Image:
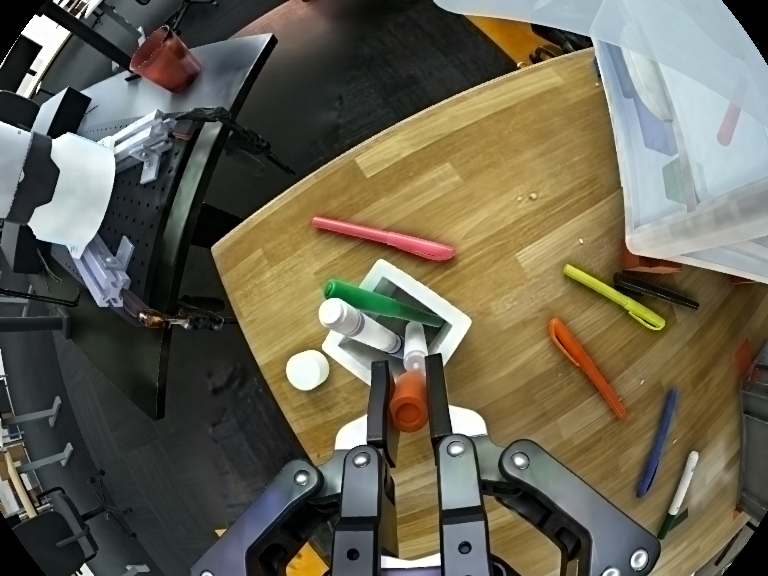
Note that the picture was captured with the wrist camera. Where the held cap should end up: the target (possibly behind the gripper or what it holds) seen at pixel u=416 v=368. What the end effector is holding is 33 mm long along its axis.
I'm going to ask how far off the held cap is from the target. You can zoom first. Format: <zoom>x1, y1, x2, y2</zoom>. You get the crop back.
<zoom>350, 340, 450, 440</zoom>
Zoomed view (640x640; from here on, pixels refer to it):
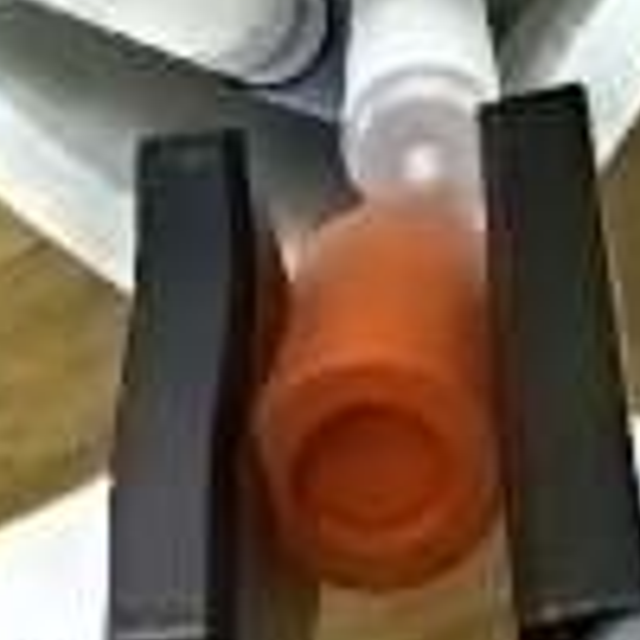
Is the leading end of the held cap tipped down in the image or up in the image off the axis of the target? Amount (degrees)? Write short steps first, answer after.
Leading end at (399, 304)
30 mm back along its center line: (376, 459)
If it were straight, that would be at (358, 448)
The difference has a component of 10.4 px down in the image
At about 16.42 px/mm, that's 10.4 / 16.42 = 0.6 mm
Its tail end leans asin(0.6 / 30) = 1° that way, so its leading end points up in the image
So: Up, 1°
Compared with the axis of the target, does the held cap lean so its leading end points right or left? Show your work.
Leading end at (399, 304)
30 mm back along its center line: (376, 459)
If it were straight, that would be at (358, 448)
The difference has a component of 18.0 px right
At about 17.89 px/mm, that's 18.0 / 17.89 = 1.0 mm
Its tail end leans asin(1.0 / 30) = 2° that way, so its leading end points left
So: Left
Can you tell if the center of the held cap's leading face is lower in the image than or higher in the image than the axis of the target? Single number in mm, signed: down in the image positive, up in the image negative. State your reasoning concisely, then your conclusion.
Leading end at (399, 304), target at (424, 182)
Gap along the axis ≈ 21.1 mm
Pushed straight on, it lands at (419, 234)
Its miss has a component of 52.0 px down in the image
Scale that way ≈ 11.93 px/mm
Offset = 52.0 / 11.93 = 4.4 mm
So: 4.4
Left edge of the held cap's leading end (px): (287, 302)
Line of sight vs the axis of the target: 13°
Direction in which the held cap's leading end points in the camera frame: [0.13, 0.03, 0.99]
